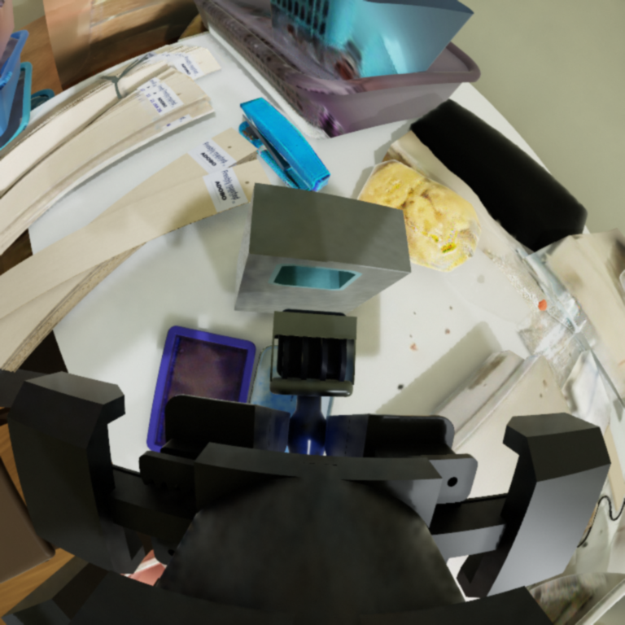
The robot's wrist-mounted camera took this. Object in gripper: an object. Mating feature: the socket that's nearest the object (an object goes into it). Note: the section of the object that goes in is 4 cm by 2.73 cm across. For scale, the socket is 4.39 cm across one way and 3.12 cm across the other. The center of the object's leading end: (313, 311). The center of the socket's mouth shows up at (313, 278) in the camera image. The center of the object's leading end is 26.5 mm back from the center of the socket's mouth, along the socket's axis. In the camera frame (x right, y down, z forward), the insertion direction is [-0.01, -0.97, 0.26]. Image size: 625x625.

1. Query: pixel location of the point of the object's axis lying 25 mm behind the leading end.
(311, 360)
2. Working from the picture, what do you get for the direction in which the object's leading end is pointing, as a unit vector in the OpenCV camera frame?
[0.05, -0.98, 0.17]
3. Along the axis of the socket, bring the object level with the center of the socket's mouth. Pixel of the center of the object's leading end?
(313, 264)
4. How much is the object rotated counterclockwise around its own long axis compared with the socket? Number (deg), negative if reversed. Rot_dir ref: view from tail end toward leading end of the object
10
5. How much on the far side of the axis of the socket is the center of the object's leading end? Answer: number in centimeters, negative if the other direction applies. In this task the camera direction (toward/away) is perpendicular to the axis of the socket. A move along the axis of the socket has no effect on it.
-2.13
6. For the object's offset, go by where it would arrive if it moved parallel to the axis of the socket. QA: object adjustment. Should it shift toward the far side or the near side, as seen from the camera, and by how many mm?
Far side, 21.3 mm
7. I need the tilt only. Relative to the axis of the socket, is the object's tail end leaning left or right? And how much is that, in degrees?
3° left
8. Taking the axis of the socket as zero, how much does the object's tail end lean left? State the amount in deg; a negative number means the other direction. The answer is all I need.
3
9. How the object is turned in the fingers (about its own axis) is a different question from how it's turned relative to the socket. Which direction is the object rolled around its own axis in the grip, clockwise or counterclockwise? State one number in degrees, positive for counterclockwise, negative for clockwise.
-6
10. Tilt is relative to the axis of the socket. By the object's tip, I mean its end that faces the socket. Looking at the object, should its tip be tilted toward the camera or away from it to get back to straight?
away
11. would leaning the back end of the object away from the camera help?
no
